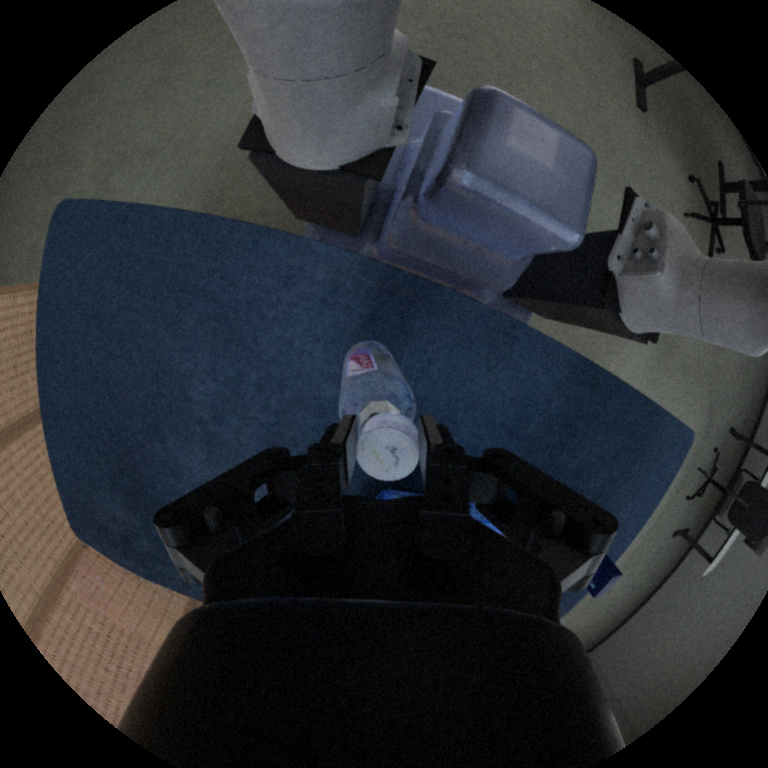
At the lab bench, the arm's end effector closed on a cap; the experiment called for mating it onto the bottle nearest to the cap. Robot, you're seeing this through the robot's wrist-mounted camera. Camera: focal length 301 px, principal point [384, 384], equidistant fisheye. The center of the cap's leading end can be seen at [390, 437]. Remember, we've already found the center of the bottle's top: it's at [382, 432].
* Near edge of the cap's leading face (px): [384, 411]
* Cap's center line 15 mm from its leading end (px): [388, 450]
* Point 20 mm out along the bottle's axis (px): [385, 449]
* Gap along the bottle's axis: 6 mm
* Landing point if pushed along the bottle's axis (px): [389, 432]
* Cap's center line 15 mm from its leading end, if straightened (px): [394, 450]
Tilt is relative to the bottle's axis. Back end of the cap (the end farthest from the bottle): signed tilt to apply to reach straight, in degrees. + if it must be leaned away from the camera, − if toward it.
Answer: 3°
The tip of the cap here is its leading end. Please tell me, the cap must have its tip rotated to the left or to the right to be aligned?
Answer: To the left.
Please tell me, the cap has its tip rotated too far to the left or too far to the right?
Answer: Too far to the right.
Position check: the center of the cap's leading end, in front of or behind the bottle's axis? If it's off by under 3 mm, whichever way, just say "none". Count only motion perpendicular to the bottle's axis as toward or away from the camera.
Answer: none
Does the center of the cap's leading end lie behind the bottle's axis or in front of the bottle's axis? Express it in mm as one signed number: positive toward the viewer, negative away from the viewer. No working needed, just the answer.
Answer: -2
